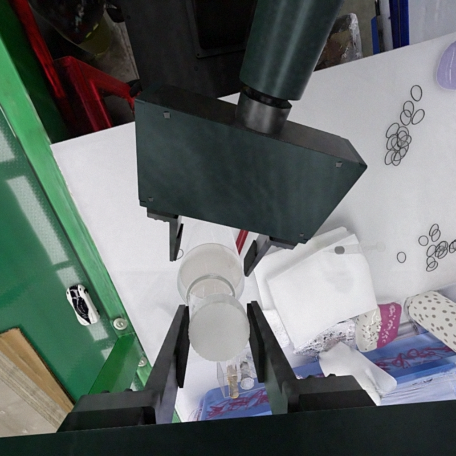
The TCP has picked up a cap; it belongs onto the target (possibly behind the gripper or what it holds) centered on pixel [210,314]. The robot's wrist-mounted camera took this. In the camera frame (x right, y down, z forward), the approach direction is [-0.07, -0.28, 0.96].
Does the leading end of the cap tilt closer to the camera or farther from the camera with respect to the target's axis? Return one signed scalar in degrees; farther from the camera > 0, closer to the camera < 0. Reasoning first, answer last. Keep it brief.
Leading end at (218, 319)
10 mm back along its center line: (219, 326)
If it were straight, that would be at (219, 330)
The difference has a component of 3.6 px closer to the camera
At about 1.28 px/mm, that's 3.6 / 1.28 = 2.8 mm
Its back end leans asin(2.8 / 10) = 16° that way, so its leading end points farther from the camera
Final answer: 16
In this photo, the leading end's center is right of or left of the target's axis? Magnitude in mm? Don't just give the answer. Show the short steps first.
Leading end at (218, 319), target at (210, 314)
Gap along the axis ≈ 6.0 mm
Pushed straight on, it lands at (218, 314)
Its miss has a component of 7.9 px right
Scale that way ≈ 1.39 px/mm
Offset = 7.9 / 1.39 = 5.7 mm
Final answer: 5.7 mm right
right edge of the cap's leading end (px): (246, 318)
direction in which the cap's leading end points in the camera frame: [-0.06, 0.00, 1.00]
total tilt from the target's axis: 16°
